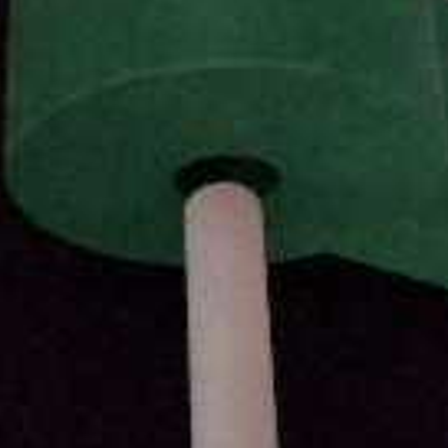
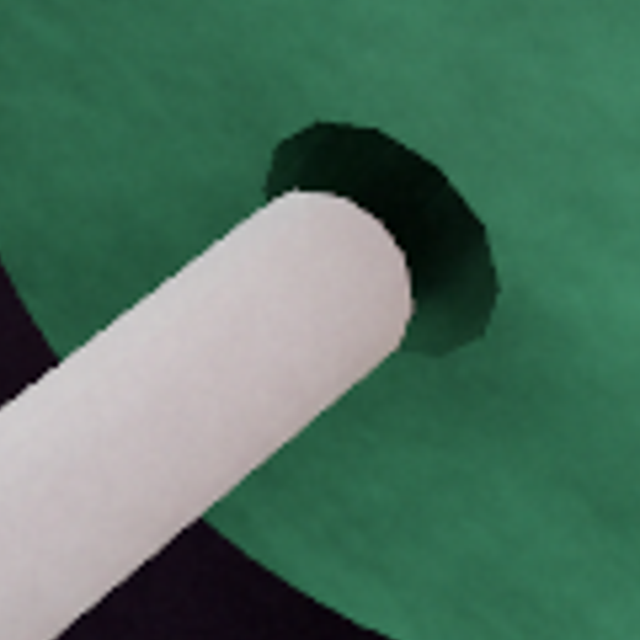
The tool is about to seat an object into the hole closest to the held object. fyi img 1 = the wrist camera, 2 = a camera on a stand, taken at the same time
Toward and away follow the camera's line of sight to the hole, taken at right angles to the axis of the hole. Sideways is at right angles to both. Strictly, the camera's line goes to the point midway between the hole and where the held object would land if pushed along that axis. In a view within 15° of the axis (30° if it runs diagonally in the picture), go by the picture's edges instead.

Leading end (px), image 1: (222, 199)
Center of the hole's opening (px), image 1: (226, 181)
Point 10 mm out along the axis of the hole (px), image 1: (229, 260)
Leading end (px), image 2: (342, 267)
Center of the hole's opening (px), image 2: (379, 240)
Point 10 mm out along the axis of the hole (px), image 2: (254, 364)
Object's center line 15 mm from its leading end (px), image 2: (147, 424)
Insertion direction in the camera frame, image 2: [0.57, -0.52, 0.64]
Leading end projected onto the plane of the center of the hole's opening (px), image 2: (370, 239)
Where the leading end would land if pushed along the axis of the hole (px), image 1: (221, 181)
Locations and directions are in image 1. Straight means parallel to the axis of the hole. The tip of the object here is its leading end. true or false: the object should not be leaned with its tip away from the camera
true
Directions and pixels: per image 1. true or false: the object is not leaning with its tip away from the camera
false
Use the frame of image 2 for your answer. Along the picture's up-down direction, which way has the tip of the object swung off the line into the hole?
Downward
